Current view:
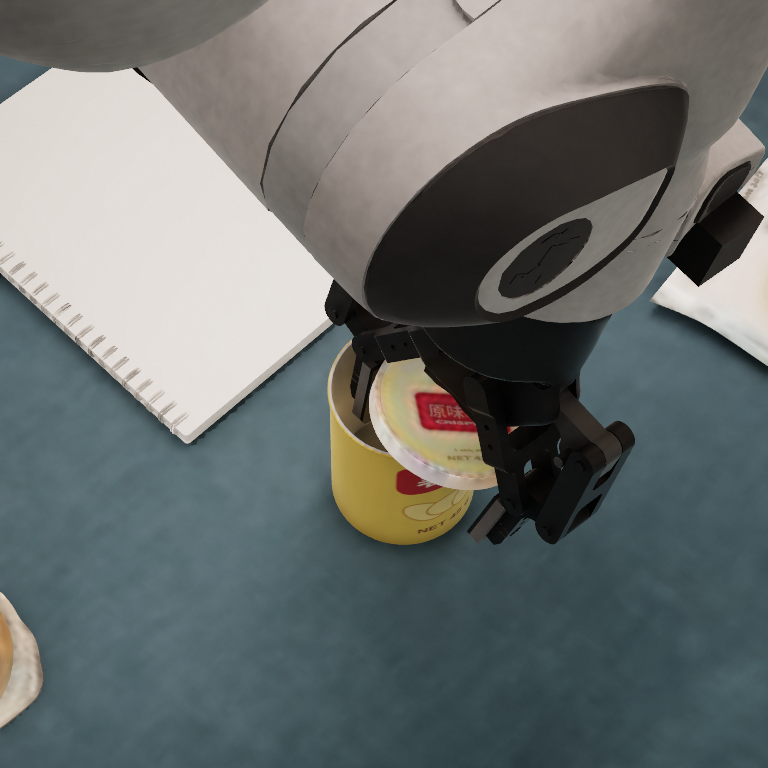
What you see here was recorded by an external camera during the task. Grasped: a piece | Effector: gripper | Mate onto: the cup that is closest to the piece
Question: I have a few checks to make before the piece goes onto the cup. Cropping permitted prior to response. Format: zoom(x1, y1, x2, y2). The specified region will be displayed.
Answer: zoom(290, 260, 670, 640)
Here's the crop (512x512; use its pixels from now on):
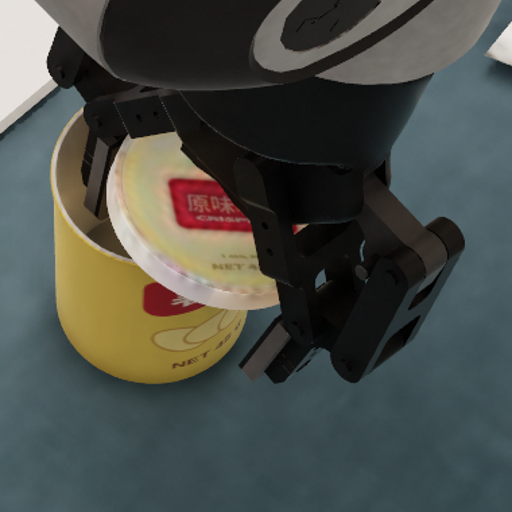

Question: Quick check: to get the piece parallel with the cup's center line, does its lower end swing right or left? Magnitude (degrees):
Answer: 14.4 degrees right

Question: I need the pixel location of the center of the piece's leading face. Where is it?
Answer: (218, 212)

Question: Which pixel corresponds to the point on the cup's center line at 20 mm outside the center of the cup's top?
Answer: (159, 139)

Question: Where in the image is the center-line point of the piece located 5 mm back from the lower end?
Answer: (223, 203)

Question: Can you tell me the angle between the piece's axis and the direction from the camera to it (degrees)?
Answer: 40.3

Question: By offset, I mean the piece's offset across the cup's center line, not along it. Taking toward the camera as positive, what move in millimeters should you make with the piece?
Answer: -20.4 mm

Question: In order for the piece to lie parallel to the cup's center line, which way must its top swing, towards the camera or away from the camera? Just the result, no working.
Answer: Towards

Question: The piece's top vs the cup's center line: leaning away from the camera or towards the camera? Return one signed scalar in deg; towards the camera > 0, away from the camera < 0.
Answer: -8.4

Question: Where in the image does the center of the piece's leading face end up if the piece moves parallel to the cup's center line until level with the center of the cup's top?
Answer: (216, 233)

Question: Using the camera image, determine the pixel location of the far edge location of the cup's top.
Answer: (164, 80)

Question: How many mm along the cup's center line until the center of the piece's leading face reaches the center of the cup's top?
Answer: 13.2 mm

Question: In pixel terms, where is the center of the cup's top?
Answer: (158, 172)

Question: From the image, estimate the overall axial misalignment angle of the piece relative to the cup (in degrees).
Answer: 16.6
